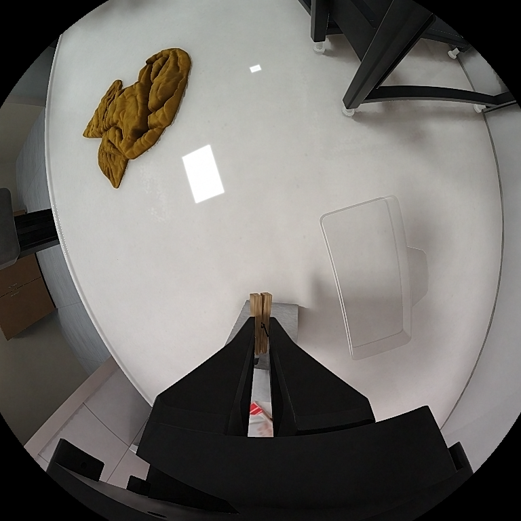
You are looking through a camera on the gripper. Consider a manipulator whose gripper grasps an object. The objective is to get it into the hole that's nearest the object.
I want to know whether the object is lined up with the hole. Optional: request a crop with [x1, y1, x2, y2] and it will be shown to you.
[200, 300, 300, 400]
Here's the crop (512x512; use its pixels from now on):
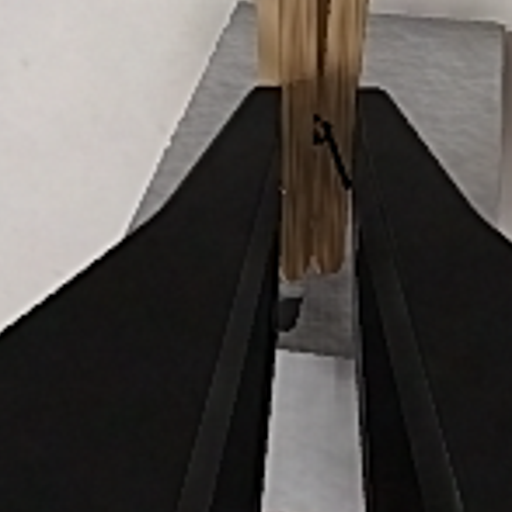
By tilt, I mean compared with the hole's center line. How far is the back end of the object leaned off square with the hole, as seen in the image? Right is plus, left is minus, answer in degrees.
2°
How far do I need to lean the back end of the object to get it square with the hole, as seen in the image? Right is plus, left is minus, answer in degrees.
-2°
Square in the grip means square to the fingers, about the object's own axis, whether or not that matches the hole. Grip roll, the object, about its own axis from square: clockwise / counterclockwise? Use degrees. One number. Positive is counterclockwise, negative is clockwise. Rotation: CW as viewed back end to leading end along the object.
23
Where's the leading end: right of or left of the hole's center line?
right
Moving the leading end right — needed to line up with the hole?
no
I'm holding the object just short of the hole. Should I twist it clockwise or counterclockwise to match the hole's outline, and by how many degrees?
Clockwise, 32 degrees.
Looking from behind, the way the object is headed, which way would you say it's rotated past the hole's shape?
Counterclockwise.
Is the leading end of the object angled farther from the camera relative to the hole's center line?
no
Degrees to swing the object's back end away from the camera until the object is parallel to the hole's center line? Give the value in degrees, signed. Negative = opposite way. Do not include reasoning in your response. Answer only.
-11
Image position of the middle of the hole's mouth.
[259, 304]
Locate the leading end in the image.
[302, 265]
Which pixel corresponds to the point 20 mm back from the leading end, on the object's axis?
[308, 113]
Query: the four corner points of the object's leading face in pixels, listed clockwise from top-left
[260, 257], [322, 247], [344, 272], [280, 284]
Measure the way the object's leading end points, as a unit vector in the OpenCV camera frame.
[-0.04, 0.99, 0.11]
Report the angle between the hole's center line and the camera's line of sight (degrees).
45
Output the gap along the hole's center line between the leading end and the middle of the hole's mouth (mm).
7
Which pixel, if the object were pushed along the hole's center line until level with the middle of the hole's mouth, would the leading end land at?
[301, 303]
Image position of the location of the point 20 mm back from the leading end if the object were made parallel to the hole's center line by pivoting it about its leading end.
[303, 131]
